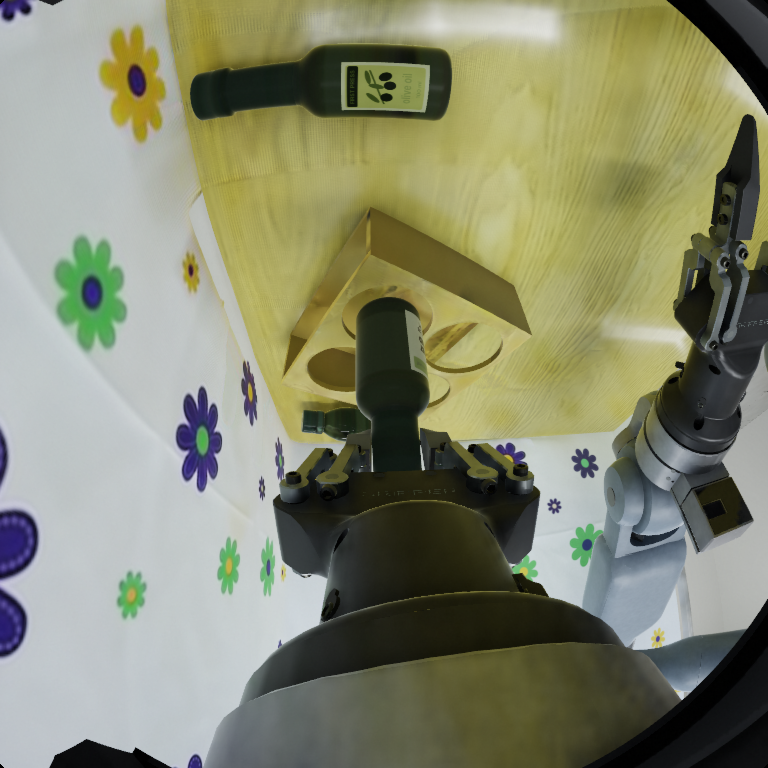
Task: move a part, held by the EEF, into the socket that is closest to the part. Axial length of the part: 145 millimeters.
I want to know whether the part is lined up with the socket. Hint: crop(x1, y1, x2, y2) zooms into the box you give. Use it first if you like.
crop(190, 140, 540, 490)
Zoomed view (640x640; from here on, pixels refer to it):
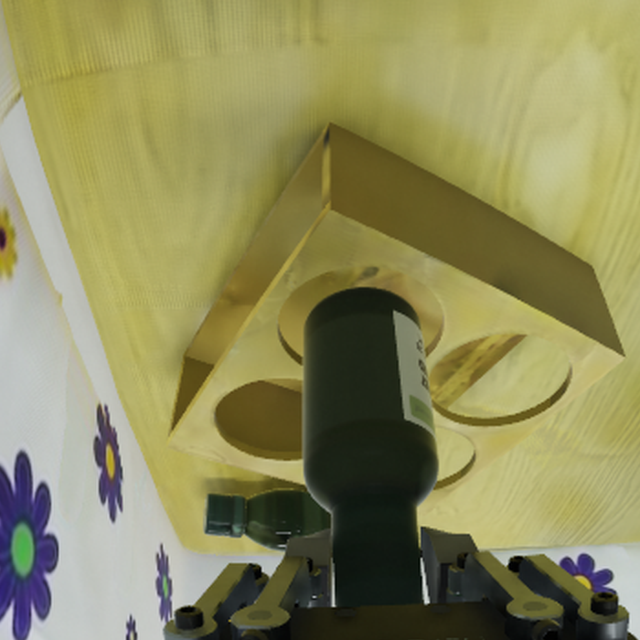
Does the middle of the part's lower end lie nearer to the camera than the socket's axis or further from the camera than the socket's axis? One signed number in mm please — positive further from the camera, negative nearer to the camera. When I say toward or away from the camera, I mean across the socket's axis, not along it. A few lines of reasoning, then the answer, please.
Leading end at [361, 322], socket at [361, 328]
Gap along the axis ≈ 2.8 mm
Pushed straight in, it lands at [361, 317]
Its miss has a component of 11.4 px nearer to the camera
Scale that way ≈ 1.68 px/mm
Offset = 11.4 / 1.68 = 6.8 mm
=> -6.8
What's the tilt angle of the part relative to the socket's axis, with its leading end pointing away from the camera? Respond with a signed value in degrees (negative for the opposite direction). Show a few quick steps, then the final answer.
Leading end at [361, 322]
50 mm back along its center line: [368, 425]
If it were straight, that would be at [366, 424]
The difference has a component of 1.7 px further from the camera
At about 1.6 px/mm, that's 1.7 / 1.6 = 1.1 mm
Its tail end leans asin(1.1 / 50) = 1° that way, so its leading end points nearer to the camera
=> -1
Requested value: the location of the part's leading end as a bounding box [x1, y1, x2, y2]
[307, 284, 414, 356]
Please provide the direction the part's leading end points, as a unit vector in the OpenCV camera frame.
[-0.04, -0.85, 0.53]
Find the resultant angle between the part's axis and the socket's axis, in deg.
1 deg
